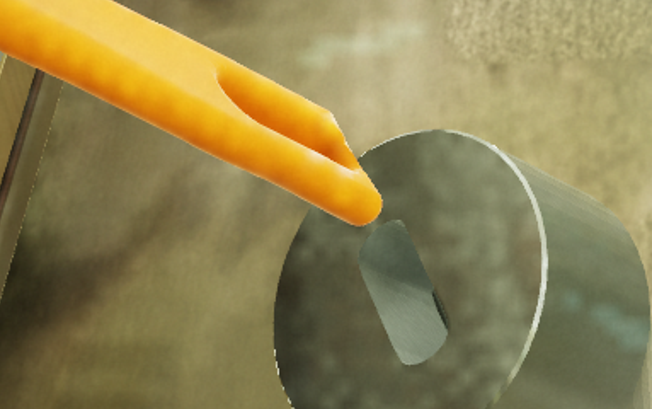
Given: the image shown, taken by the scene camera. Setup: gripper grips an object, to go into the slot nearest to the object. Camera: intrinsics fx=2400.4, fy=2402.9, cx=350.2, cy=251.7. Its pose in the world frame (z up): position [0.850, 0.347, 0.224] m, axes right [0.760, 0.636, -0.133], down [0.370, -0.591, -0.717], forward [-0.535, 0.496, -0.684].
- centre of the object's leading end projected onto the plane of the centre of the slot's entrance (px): [484, 236]
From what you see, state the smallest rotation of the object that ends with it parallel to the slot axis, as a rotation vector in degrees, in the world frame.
[0, -1, -1]
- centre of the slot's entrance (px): [402, 292]
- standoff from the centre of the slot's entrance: 0.035 m
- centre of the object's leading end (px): [348, 172]
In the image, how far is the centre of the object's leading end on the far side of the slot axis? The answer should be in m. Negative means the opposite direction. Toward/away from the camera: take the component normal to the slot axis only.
-0.011
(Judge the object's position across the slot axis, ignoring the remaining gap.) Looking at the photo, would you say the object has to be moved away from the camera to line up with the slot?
Yes
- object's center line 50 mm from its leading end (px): [118, 62]
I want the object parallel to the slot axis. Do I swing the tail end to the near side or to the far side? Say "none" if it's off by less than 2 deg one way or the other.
none
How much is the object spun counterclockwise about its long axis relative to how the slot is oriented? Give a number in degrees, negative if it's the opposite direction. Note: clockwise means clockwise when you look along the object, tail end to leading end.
6
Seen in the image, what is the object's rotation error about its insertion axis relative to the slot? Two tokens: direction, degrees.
anticlockwise 6
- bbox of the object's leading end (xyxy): [313, 116, 387, 227]
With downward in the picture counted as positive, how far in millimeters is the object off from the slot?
-14 mm
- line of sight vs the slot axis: 41 deg
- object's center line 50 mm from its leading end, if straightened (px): [113, 62]
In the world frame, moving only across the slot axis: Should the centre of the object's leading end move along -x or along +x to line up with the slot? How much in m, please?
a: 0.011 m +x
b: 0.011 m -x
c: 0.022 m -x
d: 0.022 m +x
b
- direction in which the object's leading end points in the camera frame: [0.61, 0.27, 0.75]
